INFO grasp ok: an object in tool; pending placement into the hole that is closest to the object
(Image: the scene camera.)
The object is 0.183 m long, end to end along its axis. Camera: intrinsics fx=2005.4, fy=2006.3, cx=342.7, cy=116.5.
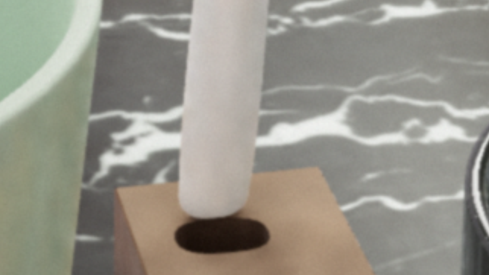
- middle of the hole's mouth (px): [222, 235]
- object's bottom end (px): [211, 215]
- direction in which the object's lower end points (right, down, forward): [-0.11, 0.74, 0.66]
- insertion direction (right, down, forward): [-0.06, 0.86, 0.50]
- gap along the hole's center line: 0.0 cm
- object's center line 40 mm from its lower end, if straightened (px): [217, 27]
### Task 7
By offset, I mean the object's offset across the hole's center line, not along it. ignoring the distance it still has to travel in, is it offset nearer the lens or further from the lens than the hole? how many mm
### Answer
further from the lens, 6 mm
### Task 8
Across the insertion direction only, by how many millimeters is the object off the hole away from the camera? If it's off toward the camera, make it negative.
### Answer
+6 mm
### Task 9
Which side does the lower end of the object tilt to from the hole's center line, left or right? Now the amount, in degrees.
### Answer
left, 2 degrees
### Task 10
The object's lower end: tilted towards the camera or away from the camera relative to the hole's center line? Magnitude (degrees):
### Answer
away, 11 degrees
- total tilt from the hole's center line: 12 degrees
